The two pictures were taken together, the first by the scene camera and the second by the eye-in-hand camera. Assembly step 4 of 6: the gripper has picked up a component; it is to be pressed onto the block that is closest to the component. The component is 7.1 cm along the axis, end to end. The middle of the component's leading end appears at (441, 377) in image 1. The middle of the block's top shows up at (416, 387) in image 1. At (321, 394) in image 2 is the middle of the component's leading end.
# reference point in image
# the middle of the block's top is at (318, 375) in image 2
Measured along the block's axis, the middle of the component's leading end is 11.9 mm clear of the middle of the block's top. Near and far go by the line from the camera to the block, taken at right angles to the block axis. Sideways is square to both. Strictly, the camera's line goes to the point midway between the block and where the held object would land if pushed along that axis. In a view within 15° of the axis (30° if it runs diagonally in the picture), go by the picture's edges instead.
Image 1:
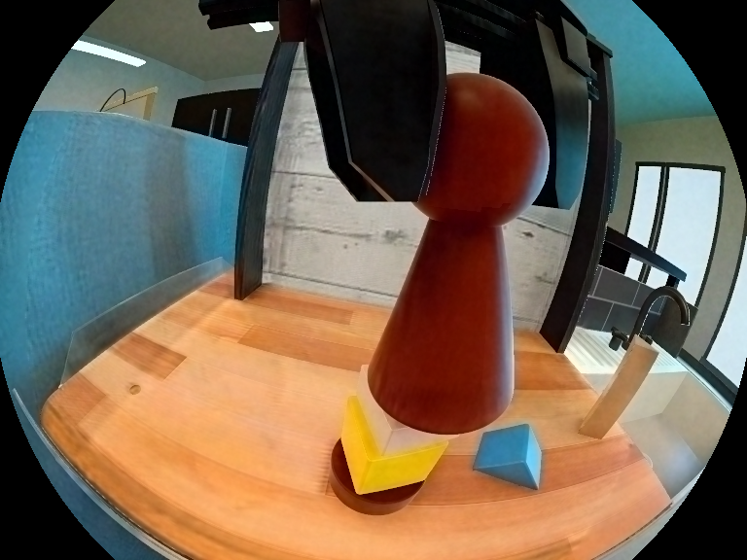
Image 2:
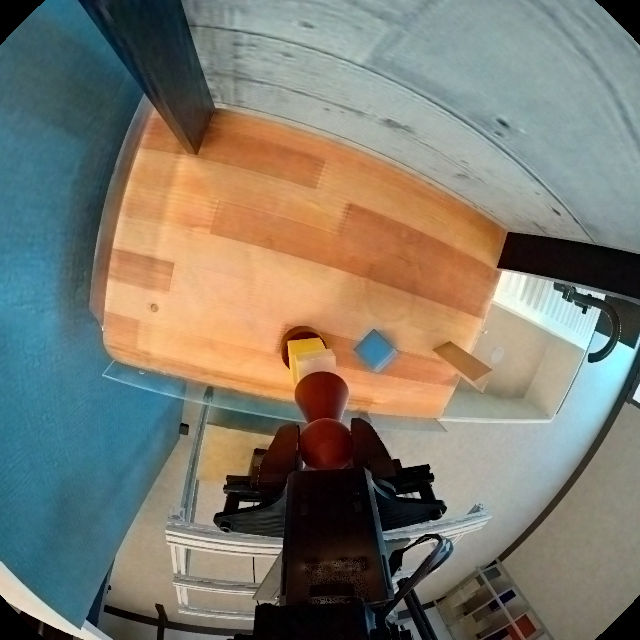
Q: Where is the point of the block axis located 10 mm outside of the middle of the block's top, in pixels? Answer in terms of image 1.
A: (425, 363)
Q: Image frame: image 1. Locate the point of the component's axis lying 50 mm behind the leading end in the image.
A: (466, 176)
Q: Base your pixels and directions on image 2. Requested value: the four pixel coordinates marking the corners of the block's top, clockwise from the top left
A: (296, 361), (335, 355), (337, 388), (300, 394)
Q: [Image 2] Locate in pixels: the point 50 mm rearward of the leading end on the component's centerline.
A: (325, 439)
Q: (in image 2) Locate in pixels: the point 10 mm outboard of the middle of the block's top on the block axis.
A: (320, 382)
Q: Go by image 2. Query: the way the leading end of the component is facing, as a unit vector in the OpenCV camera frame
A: [-0.03, -0.30, 0.95]
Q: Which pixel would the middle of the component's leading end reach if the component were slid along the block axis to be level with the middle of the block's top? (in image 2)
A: (318, 386)
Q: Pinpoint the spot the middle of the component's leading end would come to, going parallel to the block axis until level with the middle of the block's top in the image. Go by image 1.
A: (428, 407)
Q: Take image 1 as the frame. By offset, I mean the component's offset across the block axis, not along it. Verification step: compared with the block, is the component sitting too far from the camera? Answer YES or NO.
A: NO
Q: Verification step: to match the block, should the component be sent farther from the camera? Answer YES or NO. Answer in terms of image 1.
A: YES
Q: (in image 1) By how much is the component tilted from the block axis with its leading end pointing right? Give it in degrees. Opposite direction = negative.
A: 8
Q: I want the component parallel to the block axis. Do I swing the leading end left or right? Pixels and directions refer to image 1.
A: Left
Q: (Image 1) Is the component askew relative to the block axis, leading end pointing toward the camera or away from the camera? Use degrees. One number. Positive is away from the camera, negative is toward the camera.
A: 5
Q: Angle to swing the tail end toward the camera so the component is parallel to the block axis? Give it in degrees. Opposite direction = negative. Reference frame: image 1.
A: -5
